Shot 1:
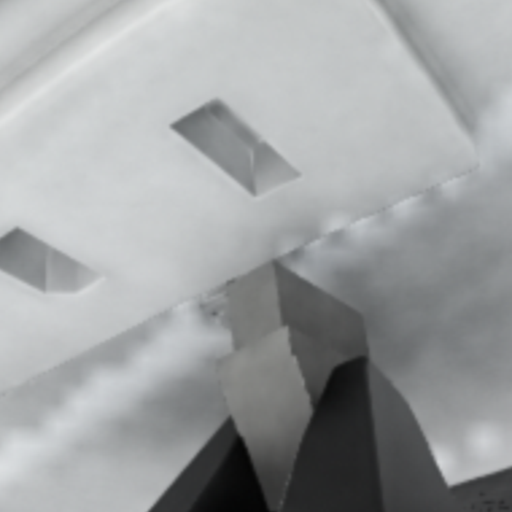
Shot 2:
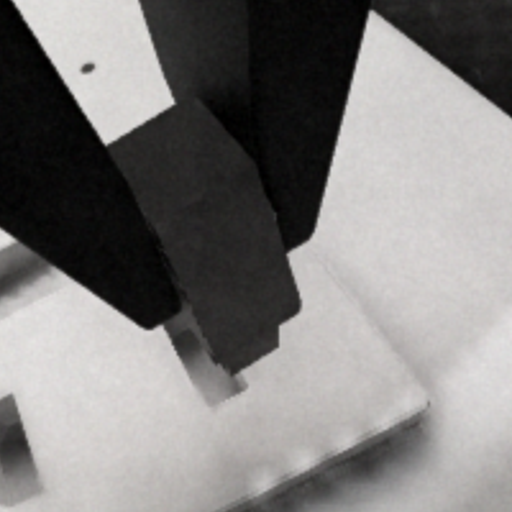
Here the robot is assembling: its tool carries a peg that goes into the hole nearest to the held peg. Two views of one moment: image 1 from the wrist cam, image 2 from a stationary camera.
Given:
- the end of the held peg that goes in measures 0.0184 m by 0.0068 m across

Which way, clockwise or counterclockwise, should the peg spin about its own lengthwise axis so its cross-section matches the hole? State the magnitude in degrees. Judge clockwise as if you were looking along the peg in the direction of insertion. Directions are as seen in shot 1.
5 degrees clockwise

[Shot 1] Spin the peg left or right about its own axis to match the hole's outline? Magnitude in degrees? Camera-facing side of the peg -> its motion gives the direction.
5 degrees right
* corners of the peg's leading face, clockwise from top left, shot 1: (225, 285), (272, 259), (362, 314), (319, 334)
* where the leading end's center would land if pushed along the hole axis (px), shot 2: (229, 369)
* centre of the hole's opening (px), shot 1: (238, 152)
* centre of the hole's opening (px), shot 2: (200, 349)
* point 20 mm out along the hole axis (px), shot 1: (253, 278)
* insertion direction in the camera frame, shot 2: [0.23, 0.43, 0.88]
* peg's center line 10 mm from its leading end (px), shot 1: (309, 375)
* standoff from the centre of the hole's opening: 21.7 mm
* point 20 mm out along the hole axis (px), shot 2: (178, 289)

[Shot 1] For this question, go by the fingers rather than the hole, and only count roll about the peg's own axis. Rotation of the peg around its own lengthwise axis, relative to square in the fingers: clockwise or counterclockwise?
counterclockwise

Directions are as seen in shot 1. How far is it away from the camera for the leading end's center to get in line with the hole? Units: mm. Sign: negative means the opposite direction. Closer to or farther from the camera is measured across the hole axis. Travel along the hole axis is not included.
-3.5

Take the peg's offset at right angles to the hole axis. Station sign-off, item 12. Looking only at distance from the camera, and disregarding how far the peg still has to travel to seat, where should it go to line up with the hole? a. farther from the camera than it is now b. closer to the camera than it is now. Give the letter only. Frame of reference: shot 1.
b
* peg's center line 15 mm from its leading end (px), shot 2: (194, 234)
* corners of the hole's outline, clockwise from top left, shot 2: (156, 315), (195, 295), (249, 388), (206, 410)

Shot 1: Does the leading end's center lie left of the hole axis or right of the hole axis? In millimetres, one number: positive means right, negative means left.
4.8
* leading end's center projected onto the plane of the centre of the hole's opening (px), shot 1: (277, 164)
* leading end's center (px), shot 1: (297, 300)
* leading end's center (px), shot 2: (212, 304)
